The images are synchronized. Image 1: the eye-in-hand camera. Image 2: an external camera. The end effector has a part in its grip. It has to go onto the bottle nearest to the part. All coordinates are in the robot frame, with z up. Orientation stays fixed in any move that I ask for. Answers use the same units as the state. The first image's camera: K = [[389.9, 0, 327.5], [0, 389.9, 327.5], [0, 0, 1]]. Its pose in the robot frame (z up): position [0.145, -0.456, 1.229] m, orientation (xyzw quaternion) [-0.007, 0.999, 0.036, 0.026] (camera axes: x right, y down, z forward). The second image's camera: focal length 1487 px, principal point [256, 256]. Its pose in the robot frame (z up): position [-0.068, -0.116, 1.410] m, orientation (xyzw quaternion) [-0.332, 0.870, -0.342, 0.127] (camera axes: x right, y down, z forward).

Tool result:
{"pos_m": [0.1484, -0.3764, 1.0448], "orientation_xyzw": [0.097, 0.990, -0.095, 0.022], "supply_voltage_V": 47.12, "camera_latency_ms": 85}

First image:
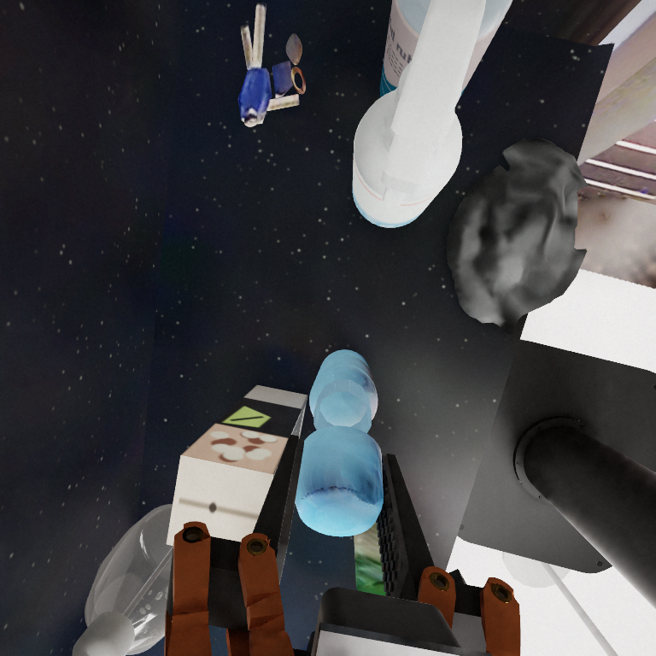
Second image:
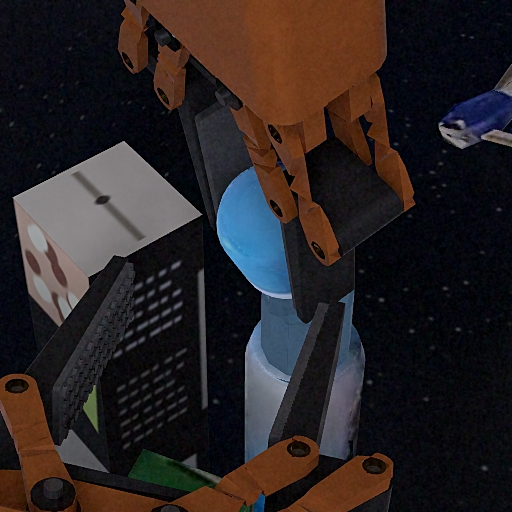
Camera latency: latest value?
85 ms
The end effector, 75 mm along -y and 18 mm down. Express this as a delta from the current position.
[0.0000, -0.0750, -0.0180]
